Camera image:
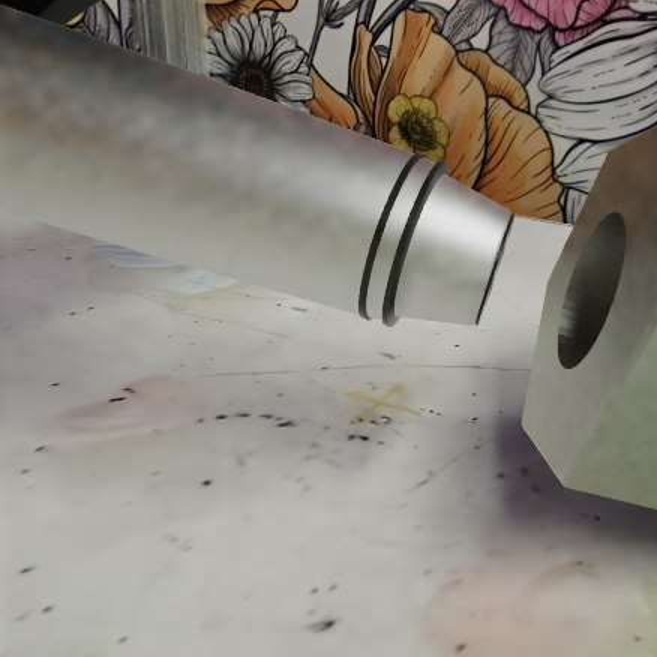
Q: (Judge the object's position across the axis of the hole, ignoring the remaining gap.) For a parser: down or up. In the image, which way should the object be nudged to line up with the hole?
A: up

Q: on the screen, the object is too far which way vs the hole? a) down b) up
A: a

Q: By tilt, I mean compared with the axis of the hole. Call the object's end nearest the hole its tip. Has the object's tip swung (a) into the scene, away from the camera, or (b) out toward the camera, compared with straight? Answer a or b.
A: b

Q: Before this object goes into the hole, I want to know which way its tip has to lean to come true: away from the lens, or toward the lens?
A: Away from the lens

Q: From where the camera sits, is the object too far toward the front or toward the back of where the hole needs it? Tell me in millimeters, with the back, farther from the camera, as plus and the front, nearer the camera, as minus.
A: -3.3 mm

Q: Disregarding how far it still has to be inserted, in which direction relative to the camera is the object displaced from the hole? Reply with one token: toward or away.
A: toward
